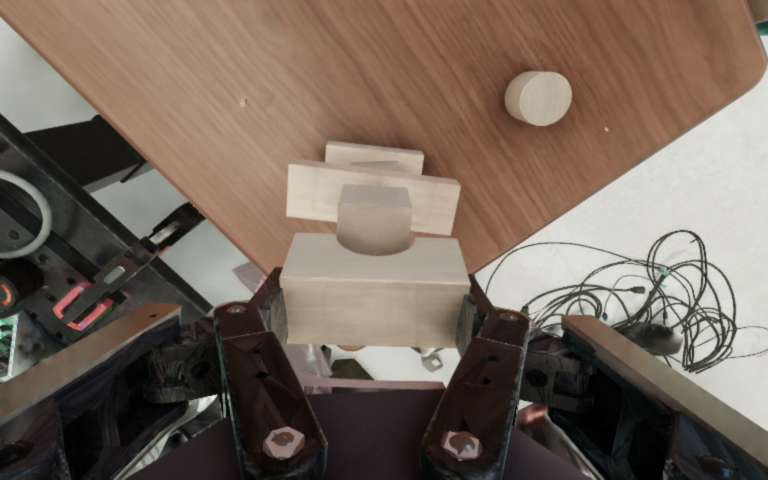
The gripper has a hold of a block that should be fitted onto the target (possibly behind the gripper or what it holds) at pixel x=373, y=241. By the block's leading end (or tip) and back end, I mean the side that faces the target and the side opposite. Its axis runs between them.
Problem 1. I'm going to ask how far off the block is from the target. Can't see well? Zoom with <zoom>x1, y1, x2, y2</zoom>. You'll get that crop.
<zoom>220, 160, 500, 440</zoom>
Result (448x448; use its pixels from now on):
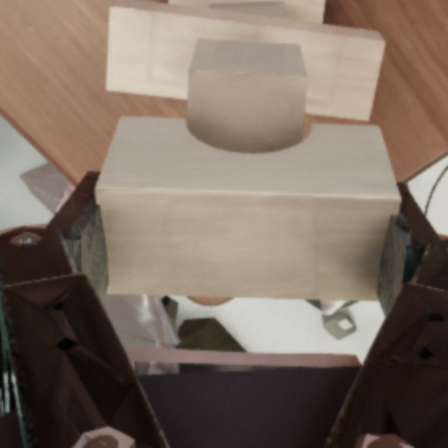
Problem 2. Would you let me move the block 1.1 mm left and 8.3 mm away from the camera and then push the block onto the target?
Not yet. That move goes the wrong way. Swing the block's back end 8.9° toward the camera, pivoting on its leading end. Shift the block 1.1 mm left and 8.3 mm toward the camera. Then slide it straight on.
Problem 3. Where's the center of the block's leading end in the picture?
(248, 170)
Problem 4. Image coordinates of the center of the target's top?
(244, 130)
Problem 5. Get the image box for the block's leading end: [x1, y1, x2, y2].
[119, 114, 380, 220]
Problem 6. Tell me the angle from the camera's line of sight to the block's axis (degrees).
35.4°
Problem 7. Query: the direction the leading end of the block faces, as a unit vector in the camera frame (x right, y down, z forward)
[0.00, -0.53, 0.85]
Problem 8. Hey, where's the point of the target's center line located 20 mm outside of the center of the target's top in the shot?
(243, 166)
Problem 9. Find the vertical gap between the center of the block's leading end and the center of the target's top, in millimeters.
5.1 mm
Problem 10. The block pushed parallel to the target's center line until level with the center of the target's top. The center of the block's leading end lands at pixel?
(248, 161)
